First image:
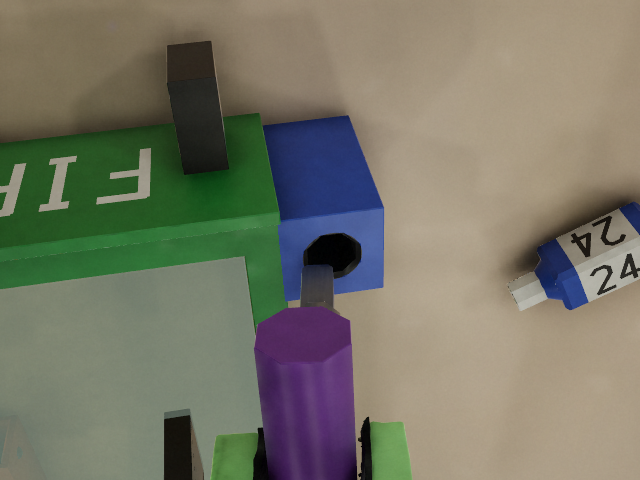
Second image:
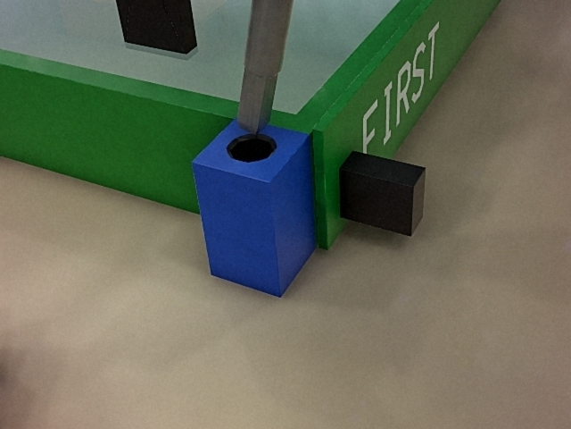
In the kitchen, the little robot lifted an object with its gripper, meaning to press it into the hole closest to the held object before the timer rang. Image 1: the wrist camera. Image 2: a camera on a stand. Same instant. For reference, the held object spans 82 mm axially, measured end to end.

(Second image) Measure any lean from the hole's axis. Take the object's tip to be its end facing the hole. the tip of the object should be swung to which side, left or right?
right

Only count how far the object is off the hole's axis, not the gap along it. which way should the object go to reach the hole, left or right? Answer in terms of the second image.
left

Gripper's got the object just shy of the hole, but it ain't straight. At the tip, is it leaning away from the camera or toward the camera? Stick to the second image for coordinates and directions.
Toward

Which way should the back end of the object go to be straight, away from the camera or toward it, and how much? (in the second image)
Toward the camera, 2 degrees.

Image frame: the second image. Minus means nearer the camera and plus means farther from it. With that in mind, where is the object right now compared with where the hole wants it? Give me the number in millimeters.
+5.0 mm
